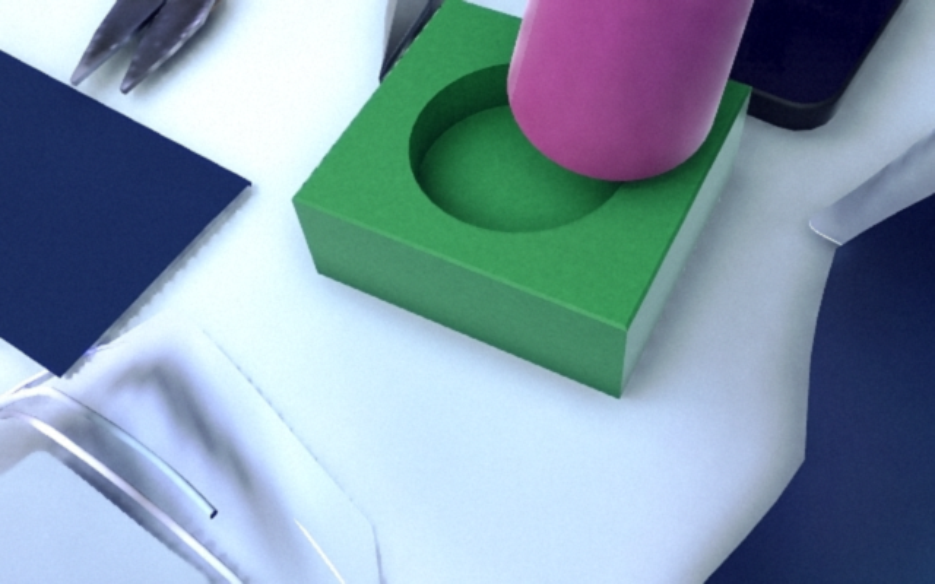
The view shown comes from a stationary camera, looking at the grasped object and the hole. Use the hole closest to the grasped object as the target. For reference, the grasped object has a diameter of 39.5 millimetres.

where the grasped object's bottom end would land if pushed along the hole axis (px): [610, 120]
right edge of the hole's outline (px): [635, 141]
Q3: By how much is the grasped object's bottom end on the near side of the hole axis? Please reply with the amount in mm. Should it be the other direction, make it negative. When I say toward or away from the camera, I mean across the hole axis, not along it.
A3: -5.5
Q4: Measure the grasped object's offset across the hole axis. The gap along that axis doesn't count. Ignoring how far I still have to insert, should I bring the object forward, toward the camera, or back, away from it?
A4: I should bring it forward.
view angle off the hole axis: 42°
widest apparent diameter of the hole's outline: 226 px
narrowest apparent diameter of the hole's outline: 169 px
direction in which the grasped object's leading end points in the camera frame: [-0.04, 0.40, 0.92]
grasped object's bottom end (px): [612, 89]
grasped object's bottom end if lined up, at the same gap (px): [519, 111]
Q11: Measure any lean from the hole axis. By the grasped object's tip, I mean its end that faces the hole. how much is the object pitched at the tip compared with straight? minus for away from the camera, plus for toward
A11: -10°
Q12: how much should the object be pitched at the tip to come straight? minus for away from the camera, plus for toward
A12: +10°
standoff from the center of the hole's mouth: 8.5 mm
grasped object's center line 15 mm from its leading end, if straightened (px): [616, 27]
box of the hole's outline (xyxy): [408, 62, 634, 232]
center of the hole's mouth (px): [520, 142]
